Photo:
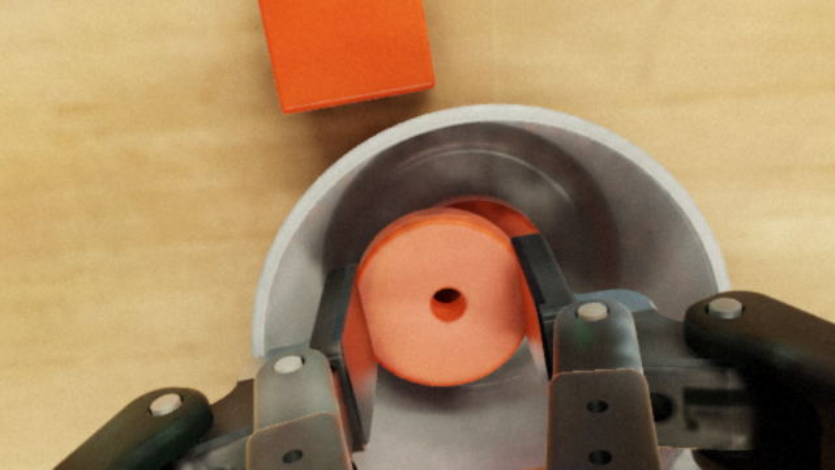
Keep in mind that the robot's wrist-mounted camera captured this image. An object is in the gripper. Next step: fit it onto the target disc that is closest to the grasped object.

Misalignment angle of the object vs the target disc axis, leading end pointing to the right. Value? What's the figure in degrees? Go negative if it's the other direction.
1
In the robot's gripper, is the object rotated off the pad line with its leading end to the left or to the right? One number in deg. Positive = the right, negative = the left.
0
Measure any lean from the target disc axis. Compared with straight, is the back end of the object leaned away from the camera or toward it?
Away from the camera
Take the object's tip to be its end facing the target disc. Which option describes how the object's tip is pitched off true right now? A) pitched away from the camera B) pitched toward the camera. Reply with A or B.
B
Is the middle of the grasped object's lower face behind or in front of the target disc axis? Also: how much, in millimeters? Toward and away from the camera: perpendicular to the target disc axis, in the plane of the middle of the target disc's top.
in front, 3.6 mm
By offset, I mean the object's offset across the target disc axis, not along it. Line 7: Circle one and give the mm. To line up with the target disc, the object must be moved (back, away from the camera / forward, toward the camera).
Back, away from the camera, 3.6 mm
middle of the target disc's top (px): (474, 278)
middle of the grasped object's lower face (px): (441, 289)
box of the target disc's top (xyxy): [395, 201, 553, 351]
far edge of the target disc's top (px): (488, 351)
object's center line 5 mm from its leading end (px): (441, 297)
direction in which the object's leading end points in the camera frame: [0.00, -0.29, 0.96]
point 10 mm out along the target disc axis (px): (478, 291)
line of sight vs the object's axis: 21°
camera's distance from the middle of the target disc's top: 17.8 cm
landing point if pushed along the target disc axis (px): (438, 270)
